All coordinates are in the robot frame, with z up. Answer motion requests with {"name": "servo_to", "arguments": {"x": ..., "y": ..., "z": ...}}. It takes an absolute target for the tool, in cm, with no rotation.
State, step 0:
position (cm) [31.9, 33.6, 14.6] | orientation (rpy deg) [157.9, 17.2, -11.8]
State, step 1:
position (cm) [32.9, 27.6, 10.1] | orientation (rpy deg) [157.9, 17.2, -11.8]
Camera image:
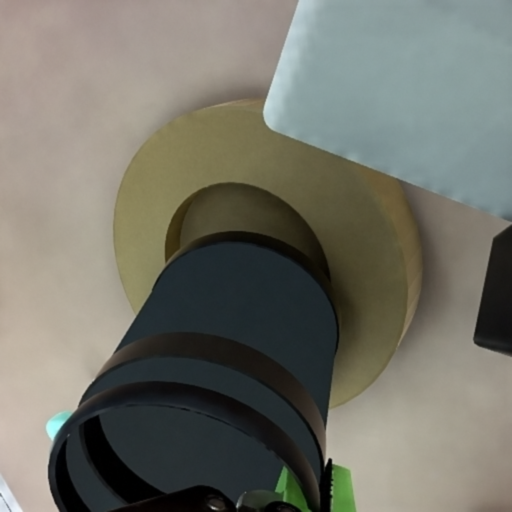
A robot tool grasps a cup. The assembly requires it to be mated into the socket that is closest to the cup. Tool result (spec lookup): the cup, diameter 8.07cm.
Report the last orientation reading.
[157.9, 17.2, -11.8]
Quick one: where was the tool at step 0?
[31.9, 33.6, 14.6]
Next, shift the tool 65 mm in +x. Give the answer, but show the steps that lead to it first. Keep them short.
Now at [32.9, 27.6, 10.1]
Move by [6.5, 0.0, 0.0]
x: 32.9 + 6.5 = 39.4
y: 27.6 + 0.0 = 27.6
z: 10.1 + 0.0 = 10.1
So: {"name": "servo_to", "arguments": {"x": 39.4, "y": 27.6, "z": 10.1}}
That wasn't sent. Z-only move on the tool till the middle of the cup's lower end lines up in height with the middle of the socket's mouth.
{"name": "servo_to", "arguments": {"x": 32.9, "y": 27.6, "z": 8.8}}
